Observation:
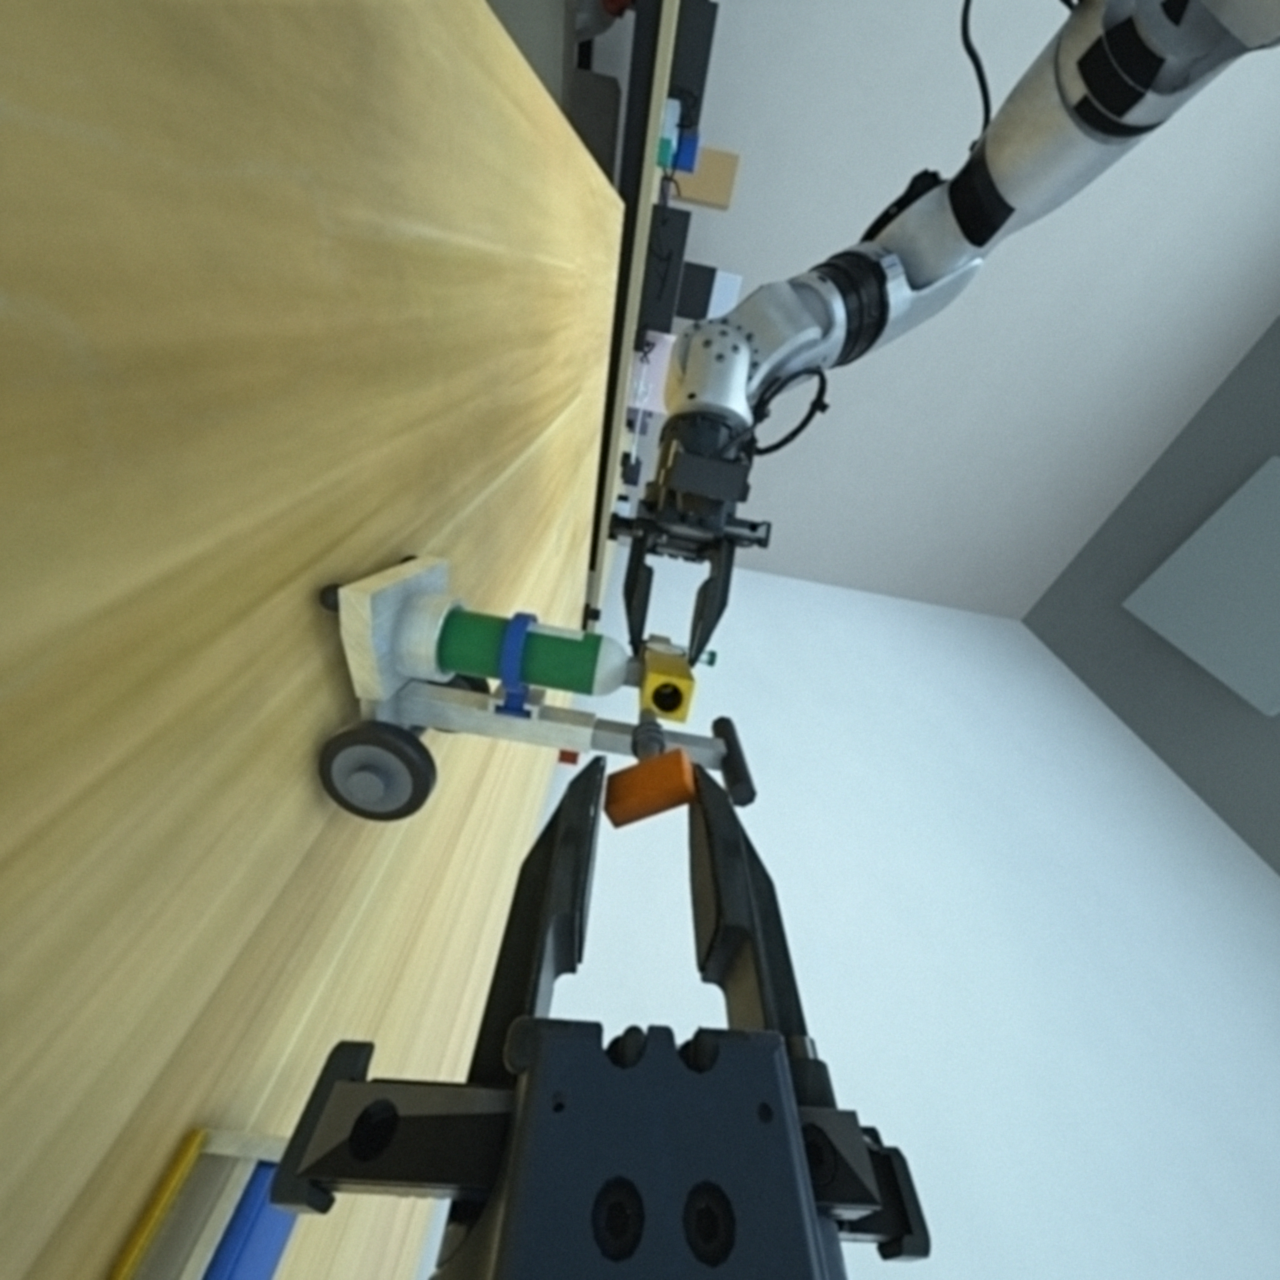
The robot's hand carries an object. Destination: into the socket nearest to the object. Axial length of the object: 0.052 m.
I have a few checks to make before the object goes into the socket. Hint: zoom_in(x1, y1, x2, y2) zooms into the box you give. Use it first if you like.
zoom_in(590, 650, 710, 770)
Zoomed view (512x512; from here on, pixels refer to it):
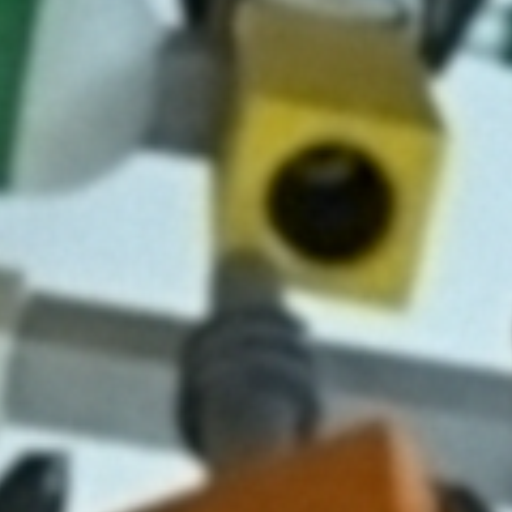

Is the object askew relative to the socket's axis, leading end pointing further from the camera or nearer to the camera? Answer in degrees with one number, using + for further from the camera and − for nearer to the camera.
-10.8

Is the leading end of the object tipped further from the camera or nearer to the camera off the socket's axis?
Nearer
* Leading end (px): [245, 255]
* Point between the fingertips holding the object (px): [243, 484]
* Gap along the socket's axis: 13.5 mm
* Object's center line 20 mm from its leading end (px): [248, 384]
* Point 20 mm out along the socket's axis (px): [342, 281]

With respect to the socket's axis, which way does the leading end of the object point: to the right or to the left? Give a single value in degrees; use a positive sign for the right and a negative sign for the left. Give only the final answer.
1.0
